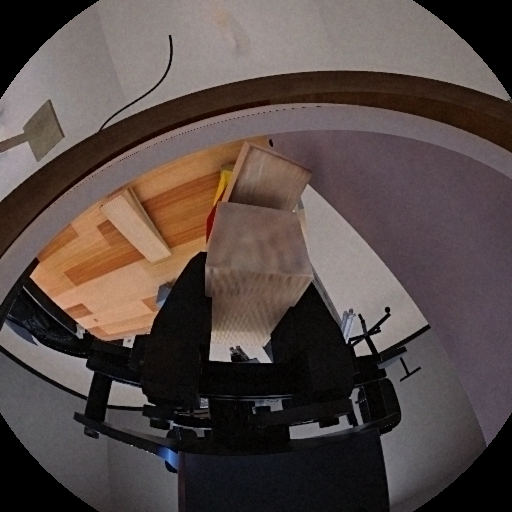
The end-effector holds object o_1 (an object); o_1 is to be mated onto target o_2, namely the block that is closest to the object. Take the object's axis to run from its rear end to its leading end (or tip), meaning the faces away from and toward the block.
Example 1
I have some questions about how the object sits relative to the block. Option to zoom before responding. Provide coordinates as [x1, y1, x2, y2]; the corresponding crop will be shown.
[120, 90, 410, 380]
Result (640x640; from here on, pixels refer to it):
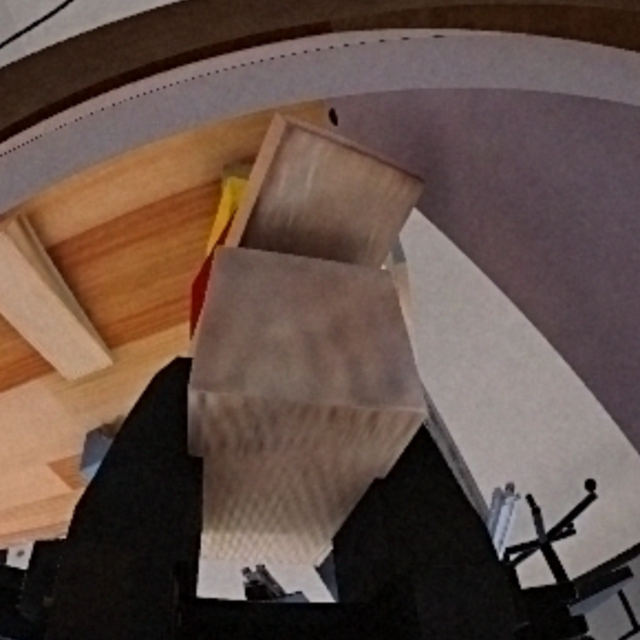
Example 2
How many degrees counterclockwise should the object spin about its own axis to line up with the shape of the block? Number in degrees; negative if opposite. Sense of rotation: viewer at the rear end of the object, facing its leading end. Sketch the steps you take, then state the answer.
Across its leading end, its midline runs from (207, 371) to (345, 385)
Matched to the block, that would run from (209, 360) to (339, 395)
So it's rolled about 13° counterclockwise
Answer: -13
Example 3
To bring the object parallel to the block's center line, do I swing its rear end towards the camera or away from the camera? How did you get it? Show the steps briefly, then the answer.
If it were straight, the object would be seen about 42° from end-on
It's seen about 50° from end-on
Its rear end leans 50 - 42 = 8° away from the camera, so its leading end points towards the camera
Answer: Towards
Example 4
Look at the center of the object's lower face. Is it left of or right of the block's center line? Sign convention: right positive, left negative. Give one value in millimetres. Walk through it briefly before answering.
Leading end at (277, 378), block at (269, 351)
Gap along the axis ≈ 7.1 mm
Pushed straight on, it lands at (272, 357)
Its miss has a component of 1.4 px right
Scale that way ≈ 4.67 px/mm
Offset = 1.4 / 4.67 = 0.3 mm
Answer: 0.3
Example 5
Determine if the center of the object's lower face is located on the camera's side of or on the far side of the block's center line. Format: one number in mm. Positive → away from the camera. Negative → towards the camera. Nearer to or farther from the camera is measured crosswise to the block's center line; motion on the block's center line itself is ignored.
1.8
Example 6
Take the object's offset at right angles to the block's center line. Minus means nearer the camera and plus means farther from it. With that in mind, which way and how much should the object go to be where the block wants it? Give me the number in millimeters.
-1.8 mm
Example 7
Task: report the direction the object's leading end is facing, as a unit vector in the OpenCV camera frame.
[-0.02, -0.74, 0.67]
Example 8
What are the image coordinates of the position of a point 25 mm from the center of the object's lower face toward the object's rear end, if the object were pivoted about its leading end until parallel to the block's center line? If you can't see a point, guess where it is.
(299, 477)
